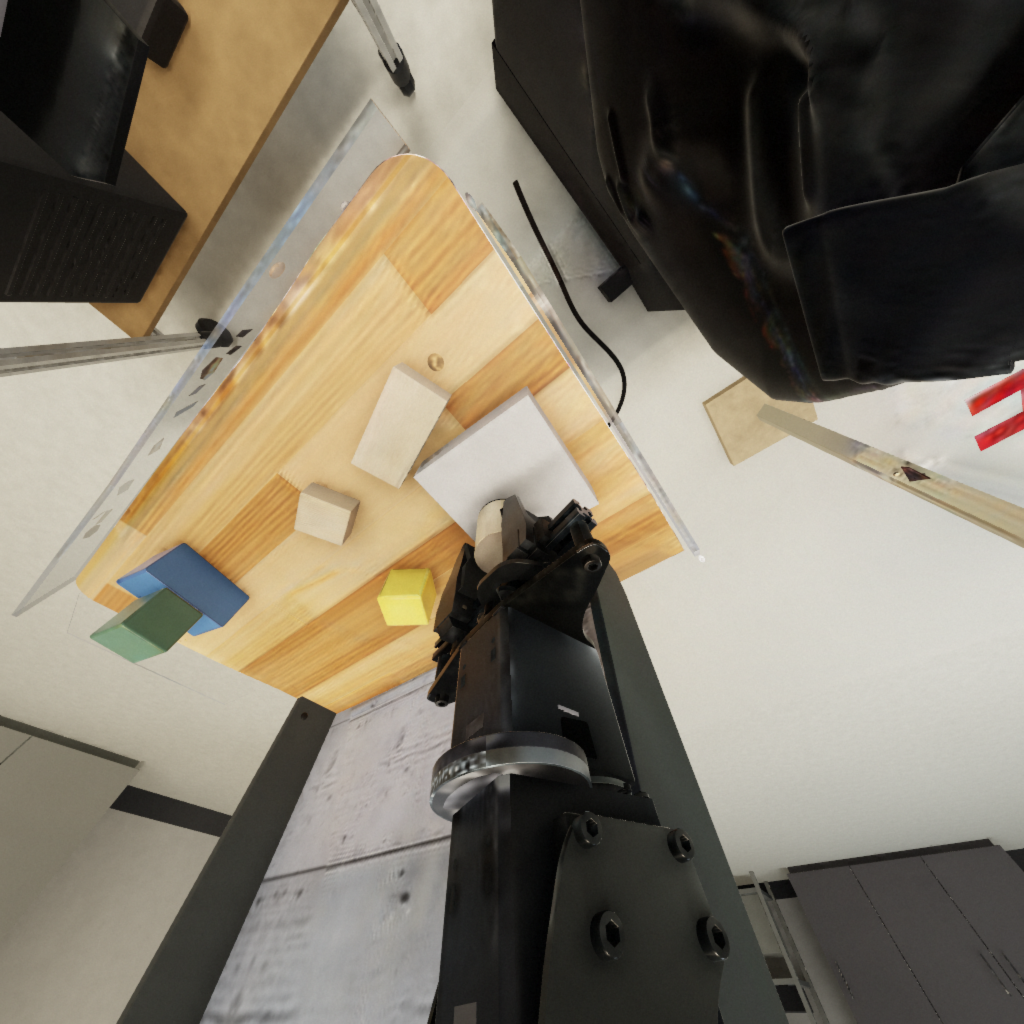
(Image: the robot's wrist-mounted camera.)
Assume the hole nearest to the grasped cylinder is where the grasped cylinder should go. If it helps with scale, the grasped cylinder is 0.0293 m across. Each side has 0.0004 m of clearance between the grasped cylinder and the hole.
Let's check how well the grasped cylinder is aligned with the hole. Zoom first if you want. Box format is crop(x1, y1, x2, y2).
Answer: crop(460, 470, 560, 570)
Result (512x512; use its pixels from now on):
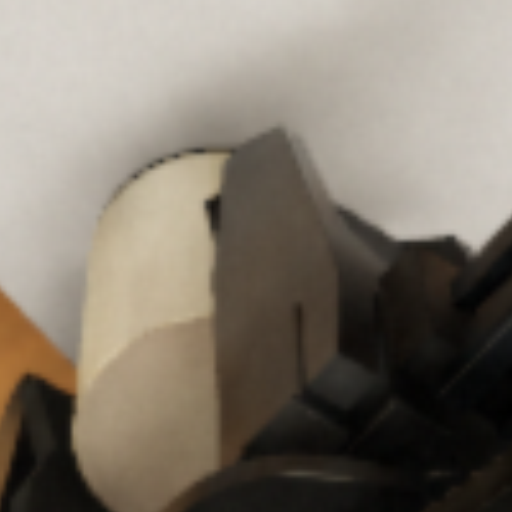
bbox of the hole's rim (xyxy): [92, 147, 354, 365]
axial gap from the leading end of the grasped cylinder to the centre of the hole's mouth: 5.6 mm
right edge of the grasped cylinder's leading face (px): (352, 269)
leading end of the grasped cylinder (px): (221, 265)
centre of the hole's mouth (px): (223, 260)
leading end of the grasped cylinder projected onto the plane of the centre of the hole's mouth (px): (223, 238)
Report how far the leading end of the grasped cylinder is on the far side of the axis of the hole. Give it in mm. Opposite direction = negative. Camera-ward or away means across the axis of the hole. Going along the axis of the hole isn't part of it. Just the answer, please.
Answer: -3.1
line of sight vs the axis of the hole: 34°
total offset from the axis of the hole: 3.1 mm
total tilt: 3°
